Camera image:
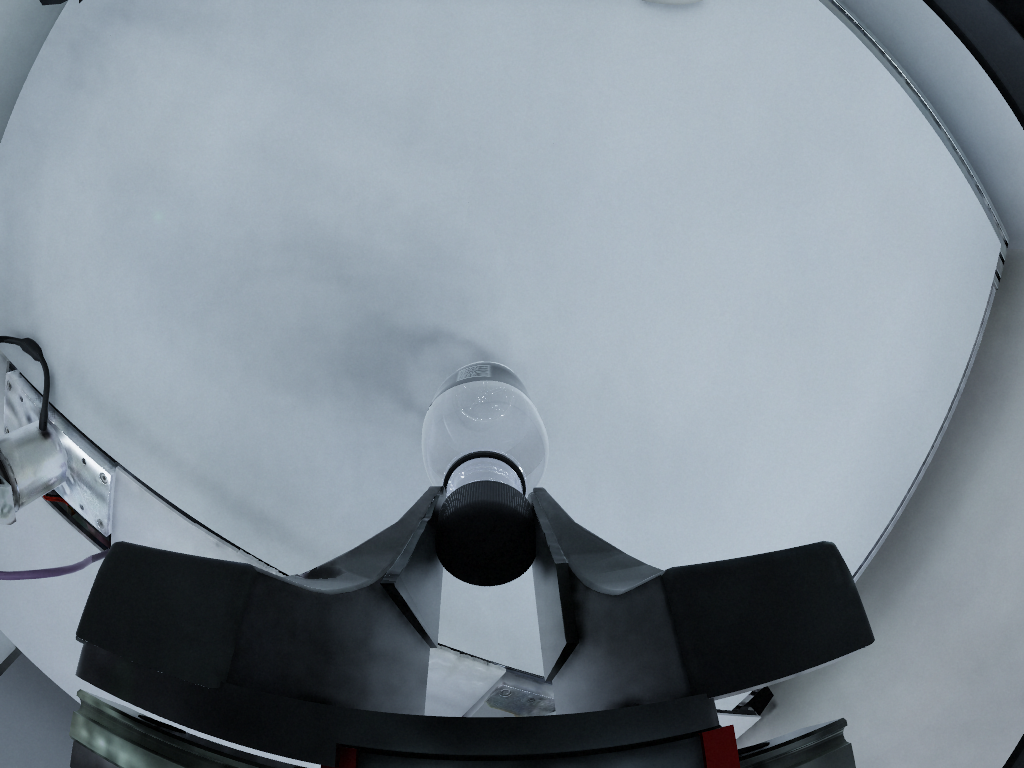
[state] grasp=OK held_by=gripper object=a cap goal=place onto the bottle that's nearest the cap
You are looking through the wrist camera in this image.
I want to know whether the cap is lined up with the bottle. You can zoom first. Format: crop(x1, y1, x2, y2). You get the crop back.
crop(380, 420, 560, 600)
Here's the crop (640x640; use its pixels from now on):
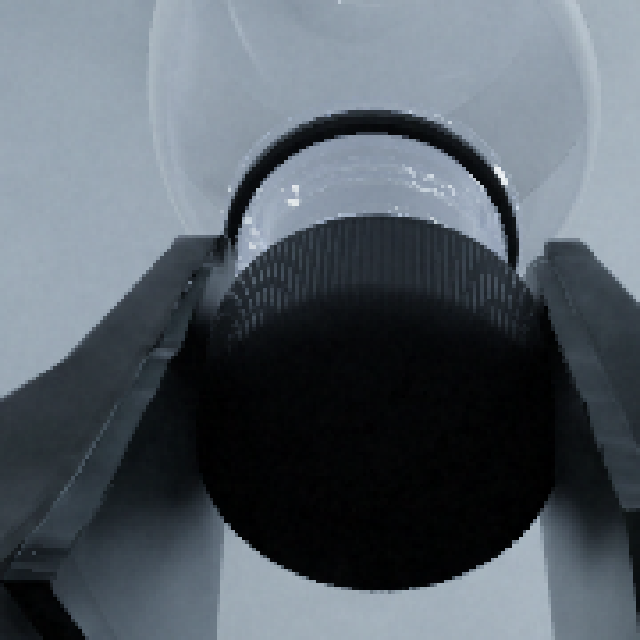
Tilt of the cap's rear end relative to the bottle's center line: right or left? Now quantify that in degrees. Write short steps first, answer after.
Leading end at (379, 367)
10 mm back along its center line: (378, 429)
If it were straight, that would be at (381, 429)
The difference has a component of 2.6 px left
At about 12.36 px/mm, that's 2.6 / 12.36 = 0.2 mm
Its rear end leans asin(0.2 / 10) = 1° that way, so its leading end points right
So: Left, 1 degree
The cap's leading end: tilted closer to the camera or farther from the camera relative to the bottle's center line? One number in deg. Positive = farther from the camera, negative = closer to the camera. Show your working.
Leading end at (379, 367)
10 mm back along its center line: (378, 429)
If it were straight, that would be at (381, 429)
The difference has a component of 0.1 px closer to the camera
At about 10.13 px/mm, that's 0.1 / 10.13 = 0.0 mm
Its rear end leans asin(0.0 / 10) = 0° that way
So: 0
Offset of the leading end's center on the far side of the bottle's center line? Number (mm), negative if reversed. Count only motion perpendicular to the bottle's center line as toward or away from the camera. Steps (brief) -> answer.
Leading end at (379, 367), bottle at (372, 318)
Gap along the axis ≈ 14.4 mm
Pushed straight on, it lands at (378, 289)
Its miss has a component of 29.0 px closer to the camera
Scale that way ≈ 9.11 px/mm
Offset = 29.0 / 9.11 = 3.2 mm
So: -3.2
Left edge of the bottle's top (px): (242, 319)
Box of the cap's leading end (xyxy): [207, 213, 551, 504]
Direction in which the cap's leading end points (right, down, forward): [-0.04, -0.23, 0.97]
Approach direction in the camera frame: [-0.06, -0.23, 0.97]
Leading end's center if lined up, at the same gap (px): (373, 397)
